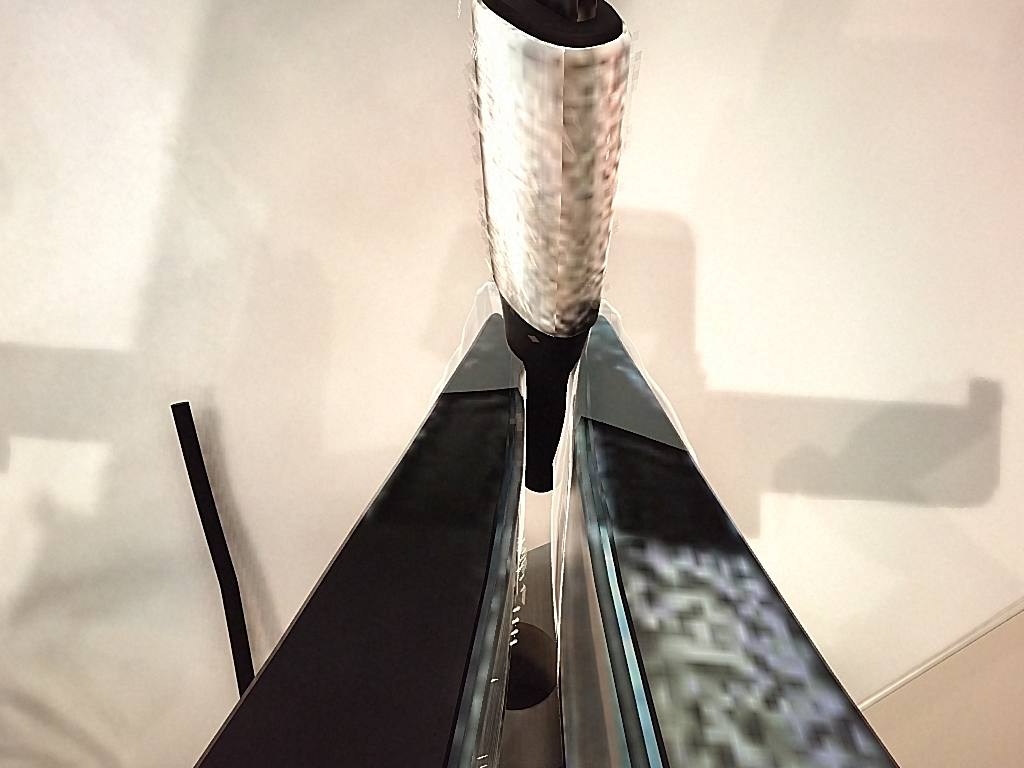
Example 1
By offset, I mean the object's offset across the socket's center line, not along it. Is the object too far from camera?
Yes
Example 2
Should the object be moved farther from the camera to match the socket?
No
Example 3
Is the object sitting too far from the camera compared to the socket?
Yes
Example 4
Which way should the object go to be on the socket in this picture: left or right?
left
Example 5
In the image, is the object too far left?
No
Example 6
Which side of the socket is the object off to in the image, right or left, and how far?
Right, 5 mm
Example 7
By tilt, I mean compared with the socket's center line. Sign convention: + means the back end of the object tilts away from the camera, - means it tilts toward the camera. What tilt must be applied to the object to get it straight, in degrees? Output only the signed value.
+17
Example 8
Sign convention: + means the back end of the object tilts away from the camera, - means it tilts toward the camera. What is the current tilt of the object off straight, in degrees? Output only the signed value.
-17
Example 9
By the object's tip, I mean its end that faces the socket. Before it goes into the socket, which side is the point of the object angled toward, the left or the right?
It's angled toward the left.
